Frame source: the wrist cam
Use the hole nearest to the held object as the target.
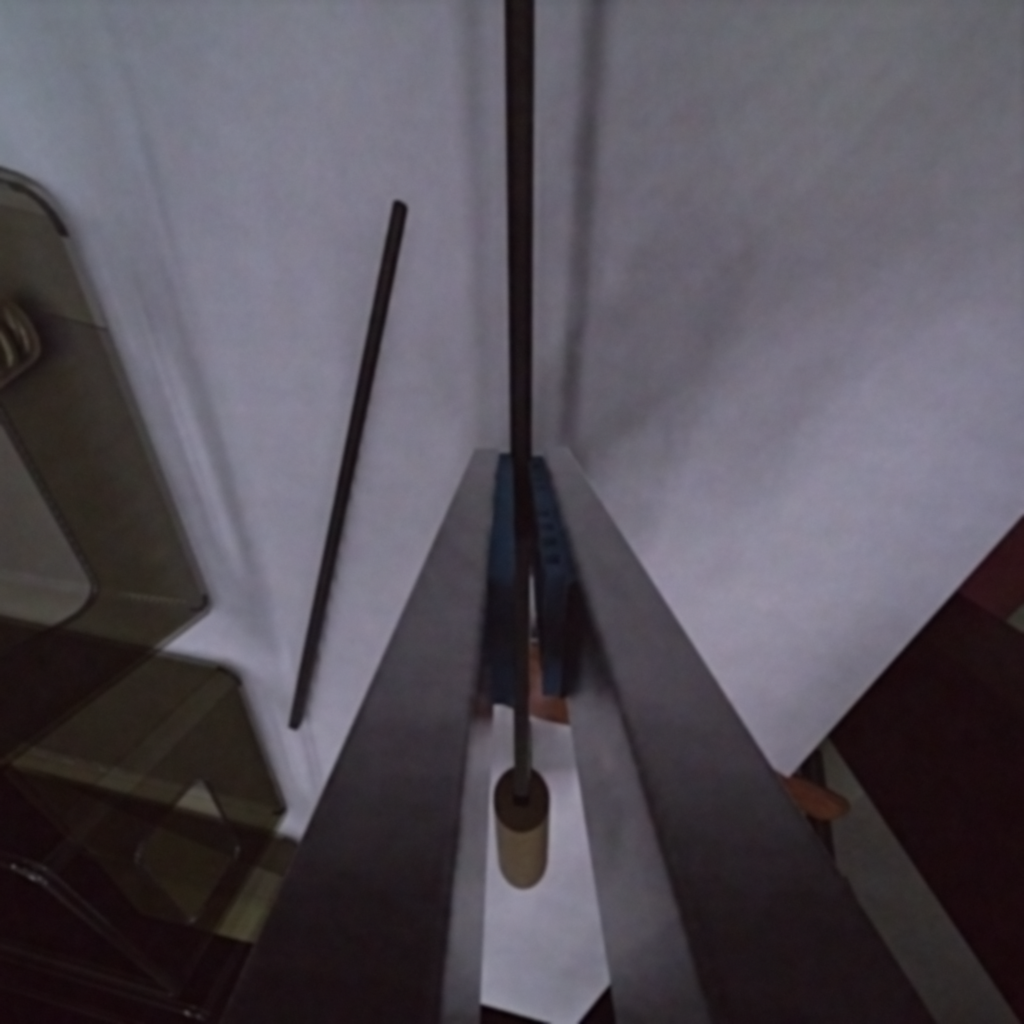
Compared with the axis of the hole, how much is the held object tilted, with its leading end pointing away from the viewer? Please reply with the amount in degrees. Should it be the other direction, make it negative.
1

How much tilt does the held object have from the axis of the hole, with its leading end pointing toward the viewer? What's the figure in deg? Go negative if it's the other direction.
-1

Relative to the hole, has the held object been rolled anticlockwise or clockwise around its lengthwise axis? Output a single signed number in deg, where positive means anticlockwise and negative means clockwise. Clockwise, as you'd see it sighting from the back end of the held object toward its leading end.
-2

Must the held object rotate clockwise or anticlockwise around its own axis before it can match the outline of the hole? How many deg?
2 degrees anticlockwise

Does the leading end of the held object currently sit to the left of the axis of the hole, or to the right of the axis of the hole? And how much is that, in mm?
0.3 mm right

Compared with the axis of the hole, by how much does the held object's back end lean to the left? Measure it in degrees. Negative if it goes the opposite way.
-1

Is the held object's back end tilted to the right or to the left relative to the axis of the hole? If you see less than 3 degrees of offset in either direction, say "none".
none

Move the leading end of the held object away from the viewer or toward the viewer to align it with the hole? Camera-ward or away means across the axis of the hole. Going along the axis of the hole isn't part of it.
toward

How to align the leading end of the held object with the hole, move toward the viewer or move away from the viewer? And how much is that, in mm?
2.1 mm toward
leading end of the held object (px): (522, 787)
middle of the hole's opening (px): (521, 796)
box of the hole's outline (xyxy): [512, 786, 530, 807]
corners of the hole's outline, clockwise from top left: (513, 786), (530, 787), (529, 807), (512, 805)
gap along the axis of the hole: 1.7 mm
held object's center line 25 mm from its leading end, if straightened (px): (521, 749)
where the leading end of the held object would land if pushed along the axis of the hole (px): (522, 790)
